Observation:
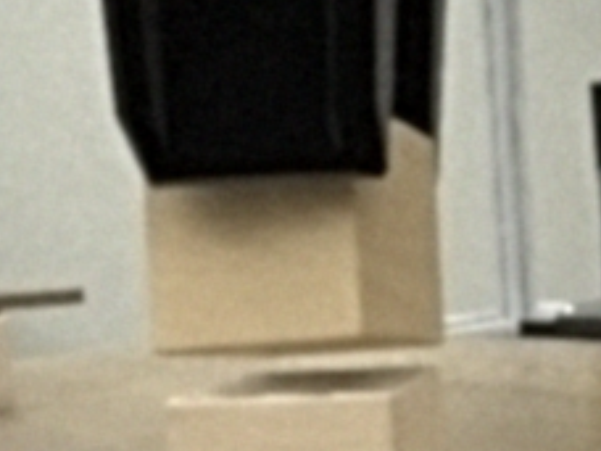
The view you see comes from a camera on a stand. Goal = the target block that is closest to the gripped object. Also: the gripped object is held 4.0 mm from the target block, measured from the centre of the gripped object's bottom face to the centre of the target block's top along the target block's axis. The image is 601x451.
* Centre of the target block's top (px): (311, 381)
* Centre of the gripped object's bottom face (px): (306, 350)
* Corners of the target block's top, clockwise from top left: (160, 401), (247, 372), (441, 363), (392, 392)
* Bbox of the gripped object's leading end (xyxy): [148, 340, 446, 358]
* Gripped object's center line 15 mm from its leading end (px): (300, 233)
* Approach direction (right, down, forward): [0.06, 0.99, 0.11]
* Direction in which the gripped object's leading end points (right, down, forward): [0.05, 1.00, -0.02]
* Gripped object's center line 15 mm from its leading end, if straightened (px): (297, 232)
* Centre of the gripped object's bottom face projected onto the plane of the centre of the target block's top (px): (309, 381)
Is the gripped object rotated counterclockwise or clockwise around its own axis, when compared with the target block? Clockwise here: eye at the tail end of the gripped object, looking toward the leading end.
Clockwise
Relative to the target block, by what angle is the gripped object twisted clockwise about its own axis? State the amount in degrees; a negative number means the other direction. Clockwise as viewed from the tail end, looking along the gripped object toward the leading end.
+8
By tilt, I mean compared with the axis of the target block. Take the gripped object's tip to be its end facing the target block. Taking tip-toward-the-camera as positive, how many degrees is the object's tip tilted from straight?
7 degrees
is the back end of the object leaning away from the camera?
yes
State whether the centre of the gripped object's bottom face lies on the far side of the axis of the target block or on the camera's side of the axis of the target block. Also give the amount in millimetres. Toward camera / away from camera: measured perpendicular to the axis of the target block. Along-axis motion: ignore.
Unclear from this view: somewhere between 9 mm to the camera's side and 4 mm to the far side. I'd look again from closer, or from another side.
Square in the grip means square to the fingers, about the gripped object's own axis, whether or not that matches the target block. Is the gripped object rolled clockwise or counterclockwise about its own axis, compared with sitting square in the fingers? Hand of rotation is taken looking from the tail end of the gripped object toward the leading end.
Clockwise
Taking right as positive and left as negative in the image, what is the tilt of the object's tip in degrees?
-2°
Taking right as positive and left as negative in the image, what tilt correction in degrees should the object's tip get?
2°
